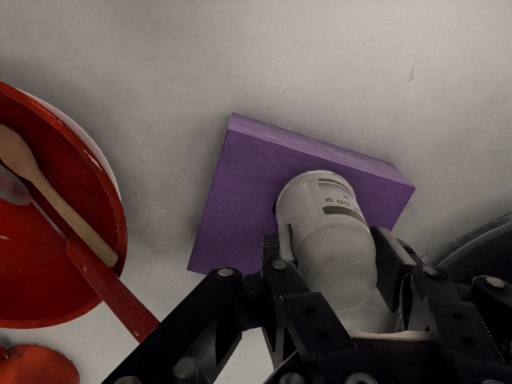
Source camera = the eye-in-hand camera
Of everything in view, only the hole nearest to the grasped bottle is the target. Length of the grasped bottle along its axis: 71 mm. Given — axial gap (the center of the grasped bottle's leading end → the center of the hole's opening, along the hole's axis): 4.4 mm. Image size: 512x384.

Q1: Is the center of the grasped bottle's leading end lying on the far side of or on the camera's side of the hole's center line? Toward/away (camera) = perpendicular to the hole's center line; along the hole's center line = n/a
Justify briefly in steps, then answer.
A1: Leading end at (315, 208), hole at (311, 215)
Gap along the axis ≈ 4.4 mm
Pushed straight in, it lands at (314, 204)
Its miss has a component of 9.4 px towards the camera
Scale that way ≈ 1.48 px/mm
Offset = 9.4 / 1.48 = 6.4 mm
Answer: camera's side

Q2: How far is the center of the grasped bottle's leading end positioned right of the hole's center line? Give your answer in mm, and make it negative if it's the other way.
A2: 3.2

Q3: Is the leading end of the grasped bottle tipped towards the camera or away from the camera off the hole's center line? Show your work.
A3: If it were straight, the grasped bottle would be seen about 30° from end-on
It's seen about 26° from end-on
Its rear end leans 30 - 26 = 4° towards the camera, so its leading end points away from the camera
Answer: away
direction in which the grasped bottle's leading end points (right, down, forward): [0.02, -0.37, 0.93]
